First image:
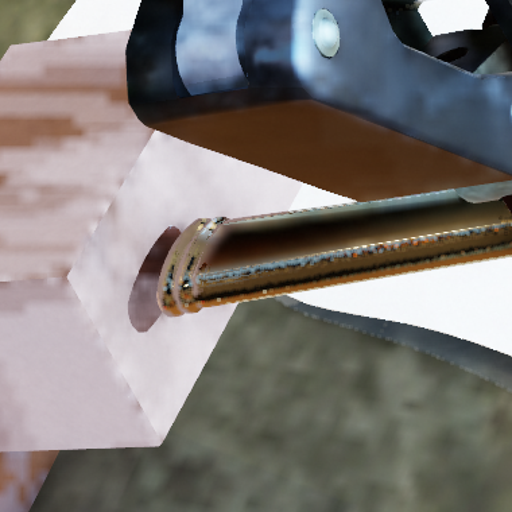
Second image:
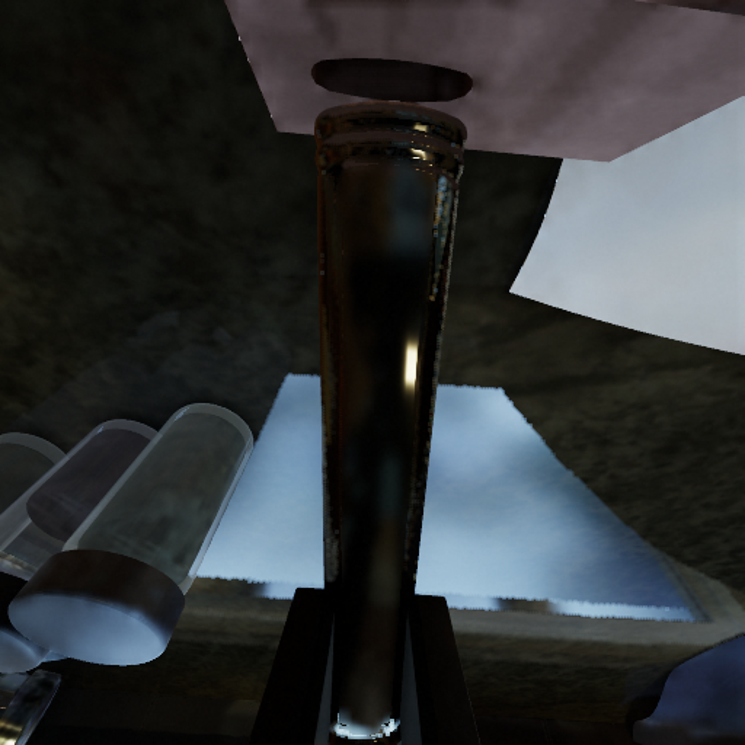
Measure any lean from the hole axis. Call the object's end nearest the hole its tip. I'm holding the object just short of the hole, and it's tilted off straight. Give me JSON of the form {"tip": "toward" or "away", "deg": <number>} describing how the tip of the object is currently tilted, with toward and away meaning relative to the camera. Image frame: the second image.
{"tip": "away", "deg": 4}

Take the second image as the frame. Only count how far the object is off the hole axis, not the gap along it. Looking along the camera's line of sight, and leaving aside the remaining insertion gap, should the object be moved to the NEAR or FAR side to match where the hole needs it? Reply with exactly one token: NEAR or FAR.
FAR

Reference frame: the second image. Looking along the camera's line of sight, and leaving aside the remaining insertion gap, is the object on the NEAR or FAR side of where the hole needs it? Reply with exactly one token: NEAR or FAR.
NEAR
